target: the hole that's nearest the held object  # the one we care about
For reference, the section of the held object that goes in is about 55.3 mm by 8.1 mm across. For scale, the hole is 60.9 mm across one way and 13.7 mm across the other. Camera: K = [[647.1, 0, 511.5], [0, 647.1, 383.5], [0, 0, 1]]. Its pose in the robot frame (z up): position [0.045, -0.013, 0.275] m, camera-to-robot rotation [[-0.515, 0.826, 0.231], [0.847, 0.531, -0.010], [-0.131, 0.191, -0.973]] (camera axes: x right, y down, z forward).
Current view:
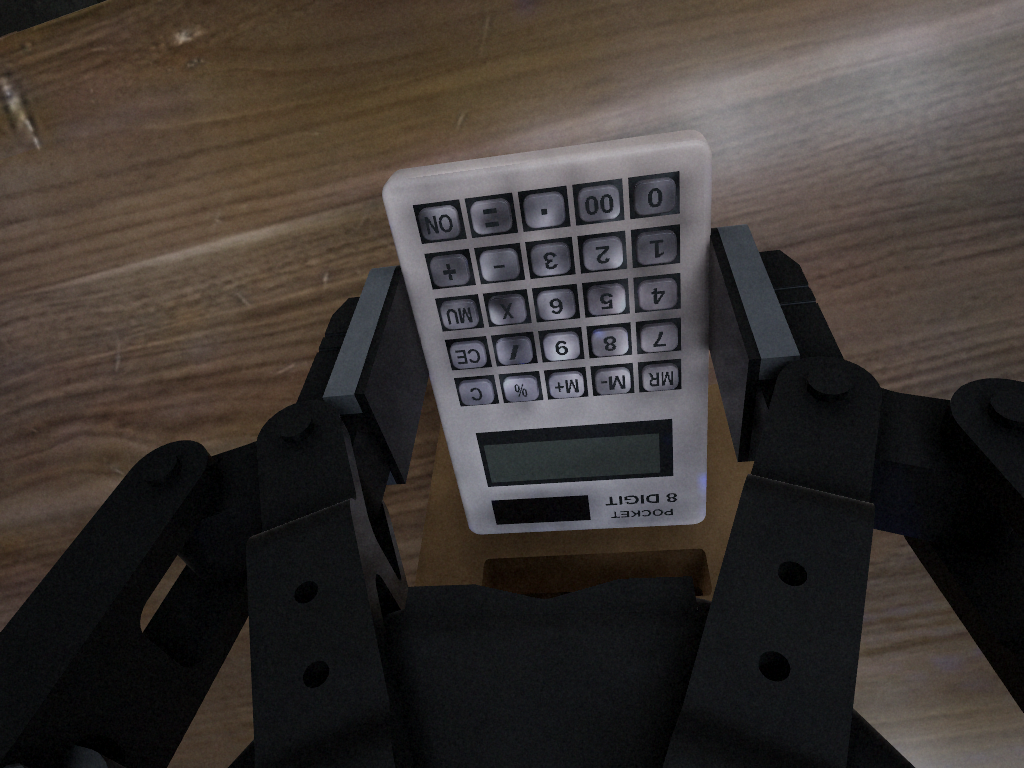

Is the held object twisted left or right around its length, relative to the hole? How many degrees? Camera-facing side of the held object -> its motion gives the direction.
0 deg

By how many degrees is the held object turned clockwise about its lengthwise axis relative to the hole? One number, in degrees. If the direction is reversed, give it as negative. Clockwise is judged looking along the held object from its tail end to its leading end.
0

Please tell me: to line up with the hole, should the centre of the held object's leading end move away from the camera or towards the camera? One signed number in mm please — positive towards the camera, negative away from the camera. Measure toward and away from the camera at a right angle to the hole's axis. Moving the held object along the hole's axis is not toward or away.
-0.4

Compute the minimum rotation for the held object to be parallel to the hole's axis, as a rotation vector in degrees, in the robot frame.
[-6, 8, 0]

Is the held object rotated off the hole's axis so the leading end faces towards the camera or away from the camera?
Towards

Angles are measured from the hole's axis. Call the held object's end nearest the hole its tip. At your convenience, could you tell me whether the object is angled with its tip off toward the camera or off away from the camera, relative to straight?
Toward

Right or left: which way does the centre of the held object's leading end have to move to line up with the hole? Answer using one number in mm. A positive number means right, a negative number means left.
-0.3

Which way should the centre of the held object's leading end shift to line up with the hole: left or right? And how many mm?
0.3 mm left

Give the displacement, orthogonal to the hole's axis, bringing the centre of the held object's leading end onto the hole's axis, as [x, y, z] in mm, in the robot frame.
[0.0, -0.4, -0.3]

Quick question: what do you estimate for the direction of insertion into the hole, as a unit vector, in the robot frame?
[0.65, 0.51, -0.56]
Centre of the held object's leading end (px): (584, 519)
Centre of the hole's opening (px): (592, 576)
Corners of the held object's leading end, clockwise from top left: (475, 513), (699, 501), (704, 526), (471, 537)
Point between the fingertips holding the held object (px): (557, 296)
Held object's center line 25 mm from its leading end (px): (574, 438)
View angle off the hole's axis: 29 deg
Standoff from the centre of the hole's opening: 28.1 mm
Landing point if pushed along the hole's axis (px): (593, 577)
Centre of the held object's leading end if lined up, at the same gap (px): (583, 518)
